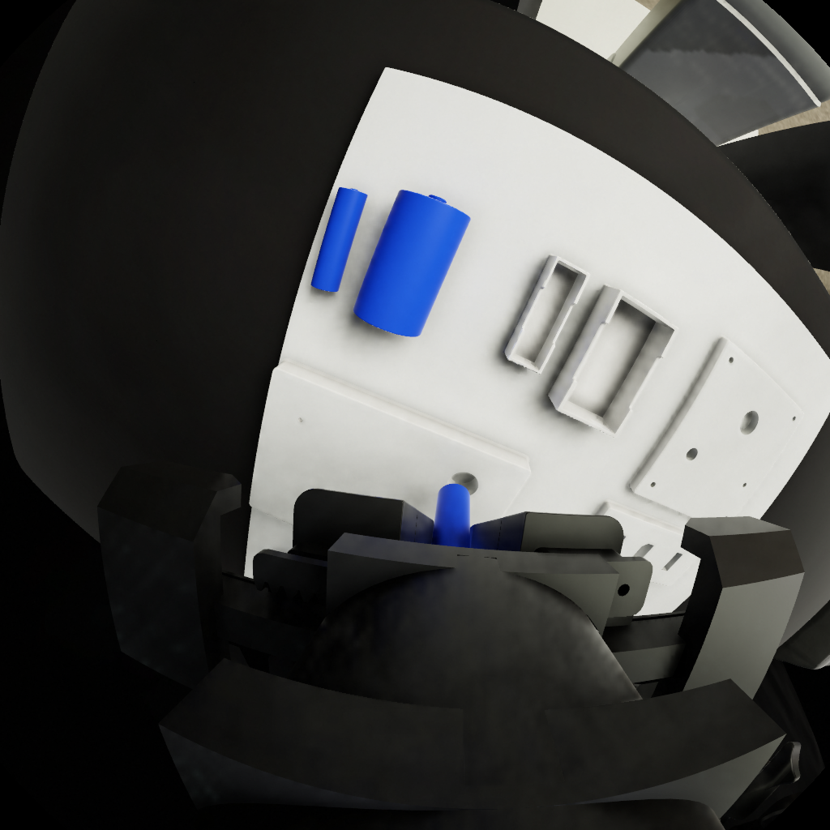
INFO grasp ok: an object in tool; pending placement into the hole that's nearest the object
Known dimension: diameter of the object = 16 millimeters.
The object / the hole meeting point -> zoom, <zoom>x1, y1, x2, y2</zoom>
<zoom>380, 410, 530, 560</zoom>
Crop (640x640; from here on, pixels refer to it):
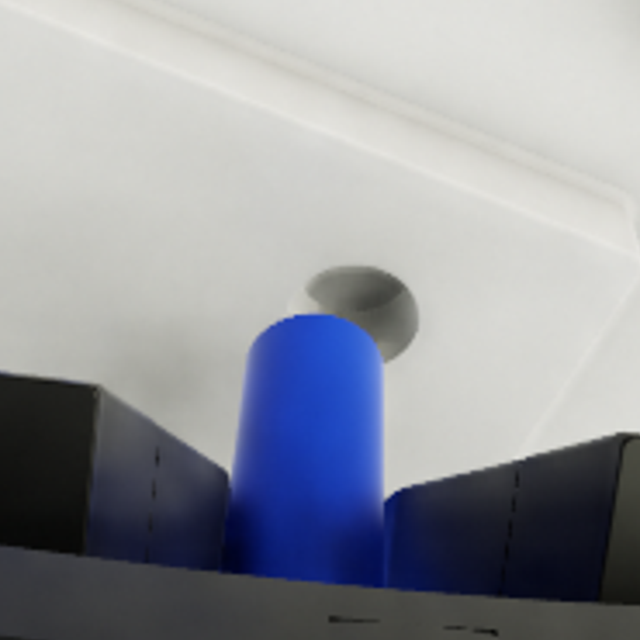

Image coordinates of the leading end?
(314, 368)

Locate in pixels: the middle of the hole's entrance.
(353, 319)

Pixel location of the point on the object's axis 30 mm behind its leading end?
(303, 538)

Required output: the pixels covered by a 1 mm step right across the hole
7.7

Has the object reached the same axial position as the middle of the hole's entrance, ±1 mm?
no

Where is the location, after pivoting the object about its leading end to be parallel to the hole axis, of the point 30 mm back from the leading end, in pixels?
(307, 547)

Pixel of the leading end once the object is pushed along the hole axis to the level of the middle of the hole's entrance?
(317, 264)

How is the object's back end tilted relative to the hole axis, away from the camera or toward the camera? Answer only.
toward

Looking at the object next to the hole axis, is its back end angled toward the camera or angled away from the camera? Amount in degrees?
toward, 2.4 degrees

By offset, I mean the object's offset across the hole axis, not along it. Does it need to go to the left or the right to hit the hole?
right

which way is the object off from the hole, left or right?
left

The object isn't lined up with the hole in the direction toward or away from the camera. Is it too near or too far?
Too near

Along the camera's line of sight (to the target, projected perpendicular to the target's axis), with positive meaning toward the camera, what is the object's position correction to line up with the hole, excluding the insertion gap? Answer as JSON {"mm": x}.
{"mm": -8.6}
